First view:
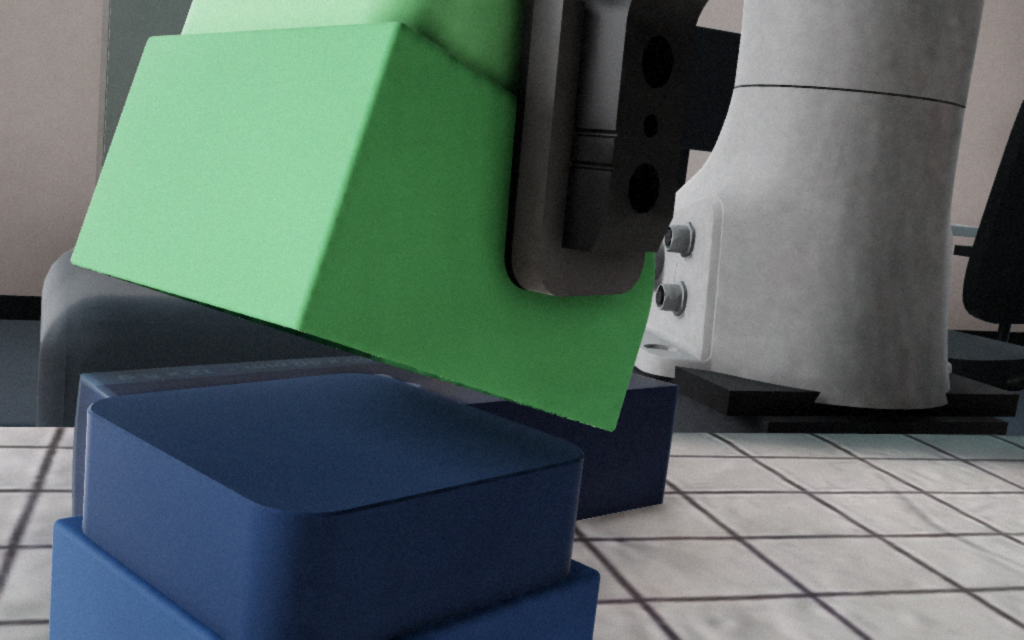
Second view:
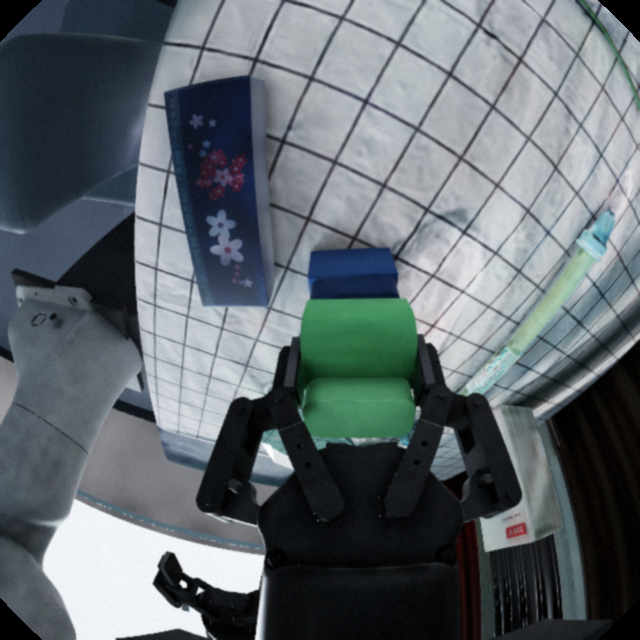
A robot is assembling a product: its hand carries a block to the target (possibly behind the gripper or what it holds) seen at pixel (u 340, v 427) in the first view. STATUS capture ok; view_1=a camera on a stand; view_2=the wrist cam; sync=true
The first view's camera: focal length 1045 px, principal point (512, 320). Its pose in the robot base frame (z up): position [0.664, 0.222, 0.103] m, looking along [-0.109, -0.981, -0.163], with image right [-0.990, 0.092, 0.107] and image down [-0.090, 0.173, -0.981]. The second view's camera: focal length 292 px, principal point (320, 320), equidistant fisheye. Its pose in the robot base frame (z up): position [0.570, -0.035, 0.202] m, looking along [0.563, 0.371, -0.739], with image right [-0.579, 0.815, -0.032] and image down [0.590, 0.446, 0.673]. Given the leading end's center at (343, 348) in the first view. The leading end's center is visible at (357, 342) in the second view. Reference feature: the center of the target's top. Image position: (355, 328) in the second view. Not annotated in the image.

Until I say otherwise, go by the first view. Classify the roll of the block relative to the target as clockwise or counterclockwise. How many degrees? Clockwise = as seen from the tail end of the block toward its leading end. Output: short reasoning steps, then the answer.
Across its leading end, its midline runs from (164, 291) to (478, 391)
Matched to the target, that would run from (166, 291) to (476, 391)
So it's rolled about 1° clockwise
Answer: 1° clockwise
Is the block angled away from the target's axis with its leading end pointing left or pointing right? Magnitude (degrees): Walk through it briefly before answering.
Leading end at (343, 348)
50 mm back along its center line: (441, 45)
If it were straight, that would be at (371, 13)
The difference has a component of 75.1 px right
At about 6.64 px/mm, that's 75.1 / 6.64 = 11.3 mm
Its tail end leans asin(11.3 / 50) = 13° that way, so its leading end points left
Answer: 13° left
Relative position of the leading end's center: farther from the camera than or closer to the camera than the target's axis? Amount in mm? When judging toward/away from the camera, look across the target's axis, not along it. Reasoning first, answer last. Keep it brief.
The first view: leading end at (343, 348), target at (340, 427)
The second view: leading end at (357, 342), target at (355, 328)
Let g be the gap along the axis, d the offset away from the first view's camera, and s the offset to the right in the first view
s ≈ -0.5 mm
In the first view it looks 12.0 mm out along the axis: 0.96 g + 0.28 d = 12.0
In the second view it looks 0.4 mm across the axis (right is positive): -0.76 d + 0.65 s = 0.4
Solving: g = 12.8 mm, d = -1.0 mm
Answer: 1.0 mm closer
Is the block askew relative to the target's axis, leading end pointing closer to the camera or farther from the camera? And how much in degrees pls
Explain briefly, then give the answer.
If it were straight, the block would be seen about 78° from end-on
It's seen about 91° from end-on
Its tail end leans 91 - 78 = 13° farther from the camera, so its leading end points closer to the camera
Answer: 13° closer
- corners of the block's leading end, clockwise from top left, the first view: (66, 262), (297, 330), (616, 433), (369, 359)
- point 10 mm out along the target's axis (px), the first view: (345, 364)
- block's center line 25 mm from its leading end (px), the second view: (358, 363)
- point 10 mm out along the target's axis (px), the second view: (356, 338)
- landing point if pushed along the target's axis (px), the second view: (356, 329)
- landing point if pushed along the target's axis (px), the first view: (336, 428)
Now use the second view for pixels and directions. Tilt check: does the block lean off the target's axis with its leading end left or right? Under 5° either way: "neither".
neither
